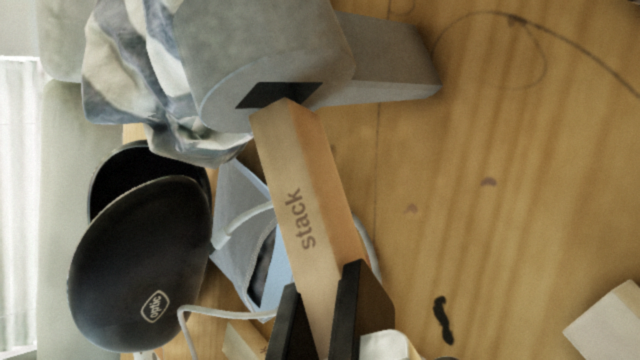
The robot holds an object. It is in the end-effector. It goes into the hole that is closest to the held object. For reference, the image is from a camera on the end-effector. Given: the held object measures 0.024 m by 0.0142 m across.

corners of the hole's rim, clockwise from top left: [258, 81], [323, 82], [298, 106], [234, 108]
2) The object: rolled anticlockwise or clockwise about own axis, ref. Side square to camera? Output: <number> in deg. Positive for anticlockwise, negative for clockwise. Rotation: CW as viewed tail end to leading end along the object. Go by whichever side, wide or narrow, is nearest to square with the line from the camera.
24
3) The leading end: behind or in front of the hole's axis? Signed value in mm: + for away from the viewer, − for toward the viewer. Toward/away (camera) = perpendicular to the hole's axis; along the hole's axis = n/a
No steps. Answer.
8.6
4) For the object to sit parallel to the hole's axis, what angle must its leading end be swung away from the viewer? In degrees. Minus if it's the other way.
-1
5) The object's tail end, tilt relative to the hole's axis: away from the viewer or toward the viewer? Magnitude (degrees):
1° toward
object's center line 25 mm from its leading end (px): [306, 186]
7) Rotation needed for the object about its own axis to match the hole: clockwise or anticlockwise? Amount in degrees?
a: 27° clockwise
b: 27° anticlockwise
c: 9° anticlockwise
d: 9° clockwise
b
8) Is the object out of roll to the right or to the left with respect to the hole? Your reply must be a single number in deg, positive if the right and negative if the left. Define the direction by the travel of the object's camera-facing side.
27
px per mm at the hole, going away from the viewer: 1.3
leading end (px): [285, 114]
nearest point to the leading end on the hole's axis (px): [283, 104]
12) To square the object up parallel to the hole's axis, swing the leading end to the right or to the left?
left
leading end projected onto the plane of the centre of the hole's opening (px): [281, 106]
